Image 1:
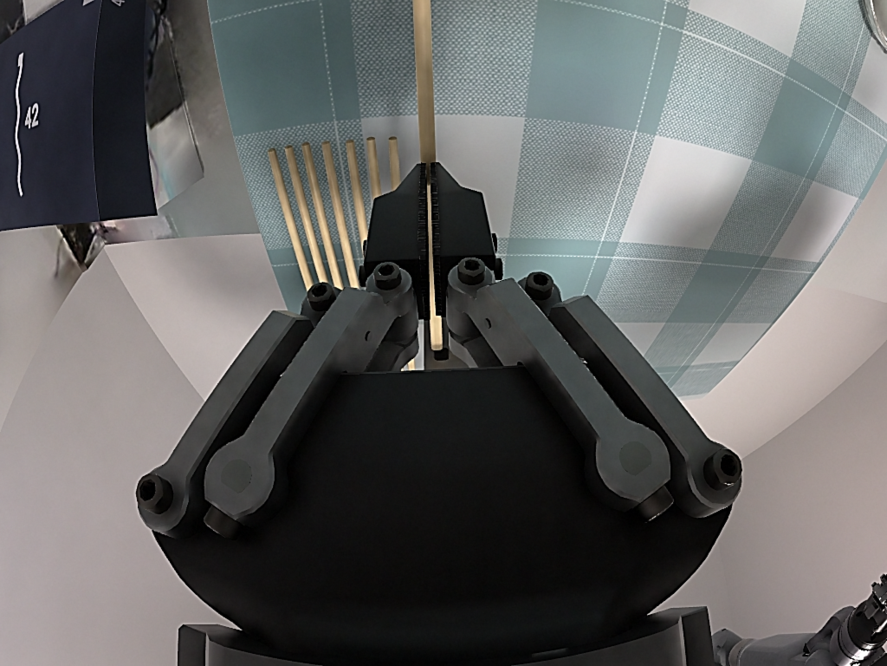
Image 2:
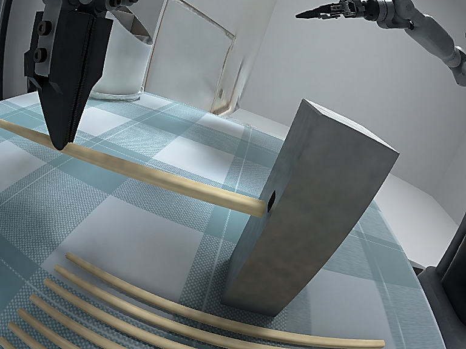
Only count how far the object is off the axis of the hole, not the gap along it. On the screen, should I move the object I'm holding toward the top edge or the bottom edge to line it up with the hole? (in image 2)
top
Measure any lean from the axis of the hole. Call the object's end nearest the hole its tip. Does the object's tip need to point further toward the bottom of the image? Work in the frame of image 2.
Yes
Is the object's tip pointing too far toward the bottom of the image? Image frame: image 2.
No
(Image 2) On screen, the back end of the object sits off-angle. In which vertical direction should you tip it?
Up
